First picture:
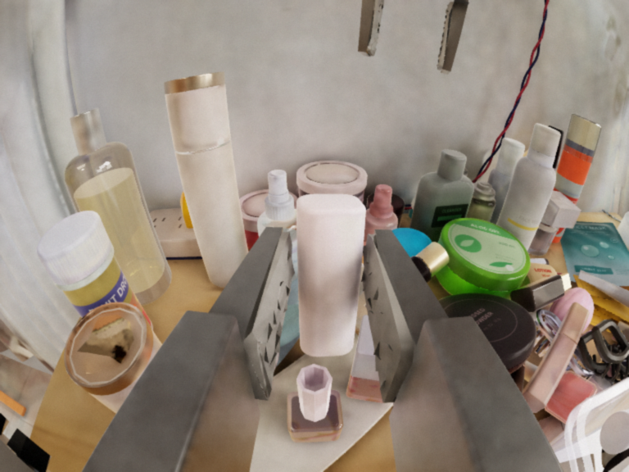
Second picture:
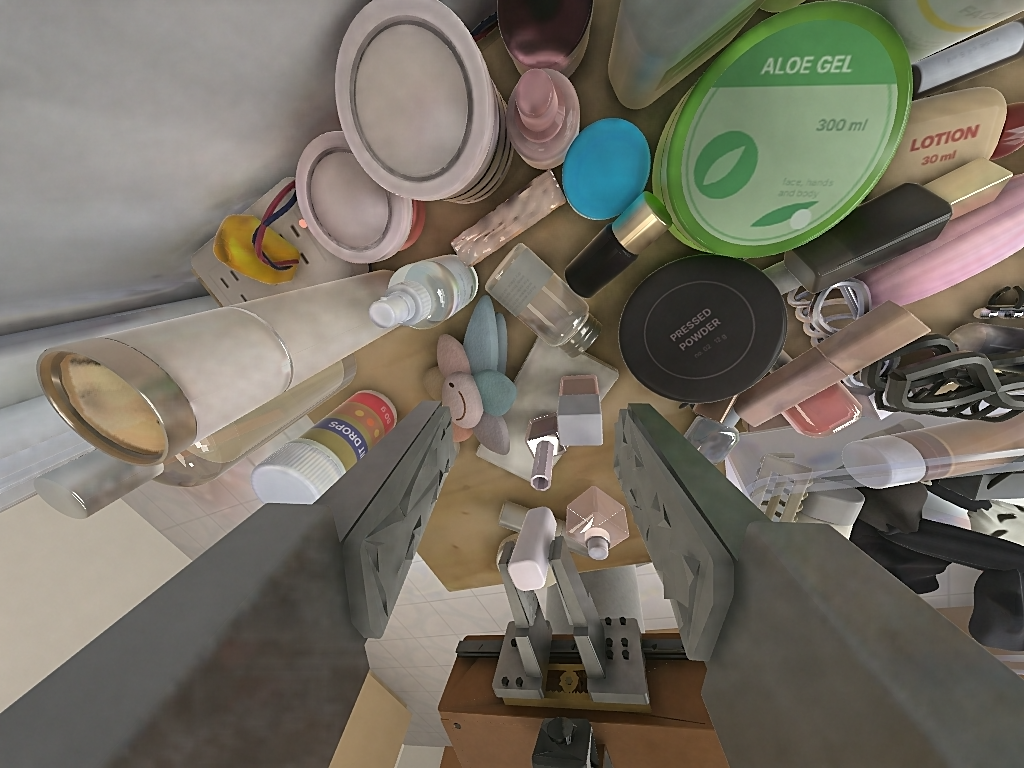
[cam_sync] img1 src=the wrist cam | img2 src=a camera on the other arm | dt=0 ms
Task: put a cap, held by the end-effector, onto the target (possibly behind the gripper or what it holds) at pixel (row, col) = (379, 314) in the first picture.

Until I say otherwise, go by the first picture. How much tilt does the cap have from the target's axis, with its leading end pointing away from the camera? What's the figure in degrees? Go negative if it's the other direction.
-14
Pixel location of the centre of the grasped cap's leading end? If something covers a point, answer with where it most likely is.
(325, 338)
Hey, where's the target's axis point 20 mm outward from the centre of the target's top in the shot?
(314, 355)
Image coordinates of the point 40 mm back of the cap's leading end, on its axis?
(329, 214)
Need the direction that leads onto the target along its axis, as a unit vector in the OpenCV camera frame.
[0.00, 0.81, 0.58]
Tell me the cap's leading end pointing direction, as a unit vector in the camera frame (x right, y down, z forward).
[0.00, 0.93, 0.37]
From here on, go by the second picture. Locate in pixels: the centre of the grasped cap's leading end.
(541, 519)
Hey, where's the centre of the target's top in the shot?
(540, 483)
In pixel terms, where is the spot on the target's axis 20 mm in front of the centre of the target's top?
(537, 505)
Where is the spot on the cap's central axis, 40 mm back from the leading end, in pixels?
(527, 570)
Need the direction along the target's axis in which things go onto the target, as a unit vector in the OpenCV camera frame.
[0.18, -0.43, 0.88]
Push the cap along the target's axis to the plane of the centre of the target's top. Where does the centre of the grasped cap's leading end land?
(545, 482)
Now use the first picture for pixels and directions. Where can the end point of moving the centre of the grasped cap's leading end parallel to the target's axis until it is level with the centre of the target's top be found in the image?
(323, 379)
